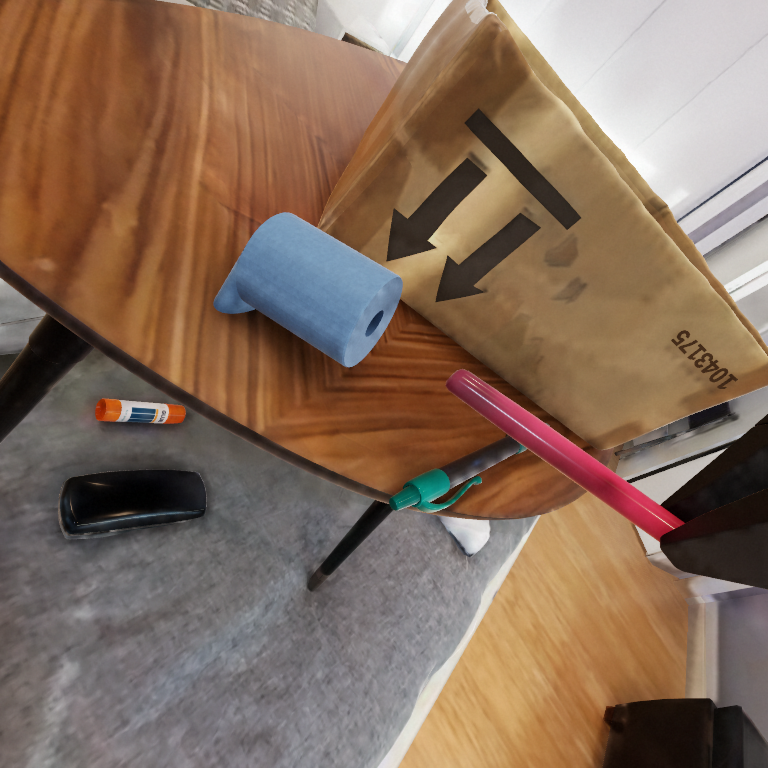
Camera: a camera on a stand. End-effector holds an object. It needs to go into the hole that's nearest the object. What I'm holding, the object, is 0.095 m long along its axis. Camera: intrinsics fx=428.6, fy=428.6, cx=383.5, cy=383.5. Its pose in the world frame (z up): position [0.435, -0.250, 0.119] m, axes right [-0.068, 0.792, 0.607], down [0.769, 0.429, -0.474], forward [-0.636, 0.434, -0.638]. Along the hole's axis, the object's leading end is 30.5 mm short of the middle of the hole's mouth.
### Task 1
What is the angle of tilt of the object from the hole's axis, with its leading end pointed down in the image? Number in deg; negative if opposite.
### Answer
-4
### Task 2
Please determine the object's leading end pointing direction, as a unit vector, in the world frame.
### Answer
[-0.47, -0.83, -0.29]
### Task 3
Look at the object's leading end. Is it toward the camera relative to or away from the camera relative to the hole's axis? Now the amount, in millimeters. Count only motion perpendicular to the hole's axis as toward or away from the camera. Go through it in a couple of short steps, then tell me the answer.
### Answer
Leading end at (449, 375), hole at (374, 323)
Gap along the axis ≈ 30.5 mm
Pushed straight in, it lands at (373, 328)
Its miss has a component of 1.2 px away from the camera
Scale that way ≈ 0.79 px/mm
Offset = 1.2 / 0.79 = 1.5 mm
Answer: Away, 1.5 mm
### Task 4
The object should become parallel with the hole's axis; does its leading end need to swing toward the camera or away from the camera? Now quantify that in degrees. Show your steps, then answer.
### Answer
If it were straight, the object would be seen about 87° from end-on
It's seen about 89° from end-on
Its back end leans 89 - 87 = 2° away from the camera, so its leading end points toward the camera
Answer: Away, 2°
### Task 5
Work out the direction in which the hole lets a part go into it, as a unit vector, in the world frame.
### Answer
[-0.46, -0.81, -0.36]
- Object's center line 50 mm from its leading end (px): (581, 469)
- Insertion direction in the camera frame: [-0.83, -0.53, 0.18]
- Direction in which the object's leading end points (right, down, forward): [-0.80, -0.59, 0.12]
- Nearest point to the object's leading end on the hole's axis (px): (452, 371)
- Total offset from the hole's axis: 2.3 mm
